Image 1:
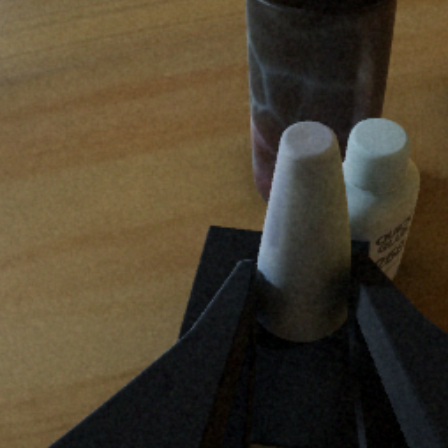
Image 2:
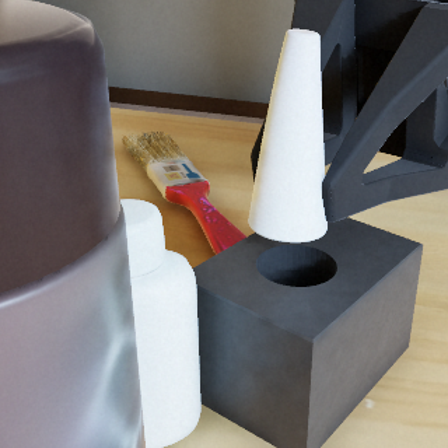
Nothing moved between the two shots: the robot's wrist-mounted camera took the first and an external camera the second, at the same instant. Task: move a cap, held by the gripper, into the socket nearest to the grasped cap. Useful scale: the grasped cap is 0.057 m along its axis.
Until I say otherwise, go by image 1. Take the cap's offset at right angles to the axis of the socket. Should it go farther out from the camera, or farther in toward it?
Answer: Farther out from the camera, 3.0 mm.
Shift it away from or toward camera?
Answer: Away
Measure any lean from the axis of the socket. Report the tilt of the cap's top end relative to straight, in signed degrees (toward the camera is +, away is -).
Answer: +5°
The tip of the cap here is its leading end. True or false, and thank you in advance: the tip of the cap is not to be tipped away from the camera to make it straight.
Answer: True
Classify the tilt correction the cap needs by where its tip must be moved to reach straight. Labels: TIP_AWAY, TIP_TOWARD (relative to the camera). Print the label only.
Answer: TIP_TOWARD
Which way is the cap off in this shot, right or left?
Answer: It's off to the right.
